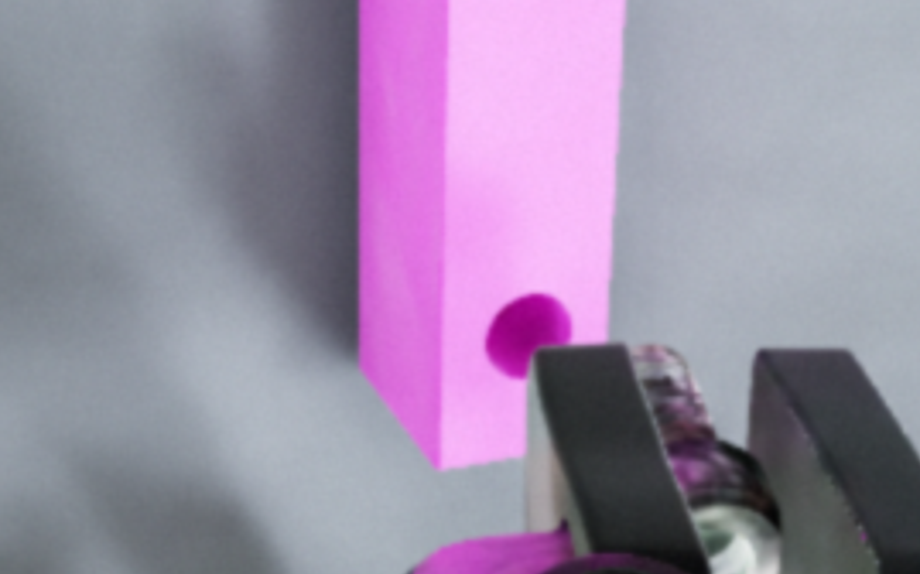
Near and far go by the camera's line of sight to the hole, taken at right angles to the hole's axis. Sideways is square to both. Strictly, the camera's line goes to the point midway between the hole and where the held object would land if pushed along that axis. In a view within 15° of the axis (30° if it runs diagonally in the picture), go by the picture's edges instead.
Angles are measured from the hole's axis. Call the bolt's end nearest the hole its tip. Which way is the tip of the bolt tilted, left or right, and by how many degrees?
Right, 15 degrees
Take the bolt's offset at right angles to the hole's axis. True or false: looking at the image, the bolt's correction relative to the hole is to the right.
False
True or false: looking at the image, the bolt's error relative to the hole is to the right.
True
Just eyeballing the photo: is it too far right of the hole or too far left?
It's too far right.
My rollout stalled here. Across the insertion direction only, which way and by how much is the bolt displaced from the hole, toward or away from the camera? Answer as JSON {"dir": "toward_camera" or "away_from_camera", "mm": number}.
{"dir": "toward_camera", "mm": 1.3}
